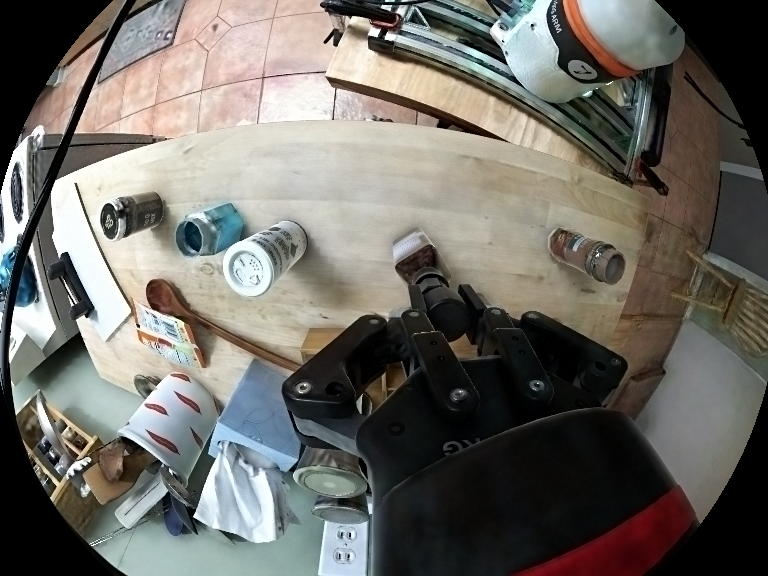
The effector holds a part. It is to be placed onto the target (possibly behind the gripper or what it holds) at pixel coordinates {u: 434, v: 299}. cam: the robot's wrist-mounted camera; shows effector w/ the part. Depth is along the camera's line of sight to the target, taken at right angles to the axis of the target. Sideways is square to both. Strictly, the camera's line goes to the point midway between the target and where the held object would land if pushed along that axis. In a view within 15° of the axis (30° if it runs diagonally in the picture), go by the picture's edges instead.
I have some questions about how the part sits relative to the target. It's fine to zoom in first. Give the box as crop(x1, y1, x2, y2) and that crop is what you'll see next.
crop(390, 250, 490, 350)
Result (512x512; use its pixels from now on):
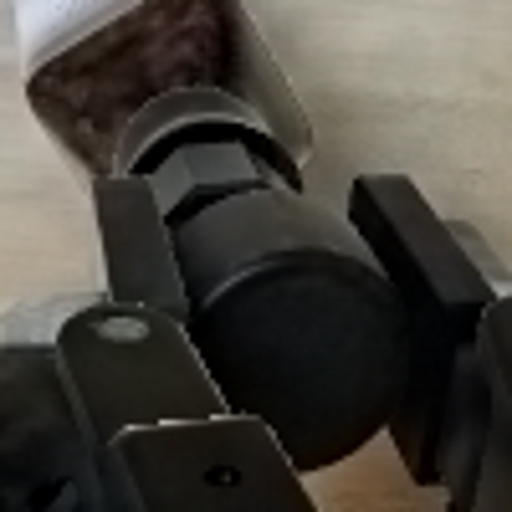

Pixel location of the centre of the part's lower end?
[262, 295]

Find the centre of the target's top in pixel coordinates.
[229, 255]

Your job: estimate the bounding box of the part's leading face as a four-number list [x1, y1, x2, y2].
[150, 188, 373, 395]

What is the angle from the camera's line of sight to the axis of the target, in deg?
27.0

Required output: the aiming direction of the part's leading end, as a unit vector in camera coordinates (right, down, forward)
[0.00, -0.37, 0.93]

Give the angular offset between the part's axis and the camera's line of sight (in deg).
28.6

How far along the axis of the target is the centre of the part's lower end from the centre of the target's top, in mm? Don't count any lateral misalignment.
19.7 mm

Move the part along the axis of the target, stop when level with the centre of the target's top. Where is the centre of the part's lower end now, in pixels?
[232, 227]

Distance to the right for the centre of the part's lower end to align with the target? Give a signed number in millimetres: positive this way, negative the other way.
-1.8

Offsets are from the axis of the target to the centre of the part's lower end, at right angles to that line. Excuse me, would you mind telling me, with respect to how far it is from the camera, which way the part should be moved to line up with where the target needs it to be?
Farther from the camera

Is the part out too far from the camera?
No

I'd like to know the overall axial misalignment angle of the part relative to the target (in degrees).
0.4

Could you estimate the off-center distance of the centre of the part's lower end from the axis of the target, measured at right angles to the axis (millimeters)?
3.9
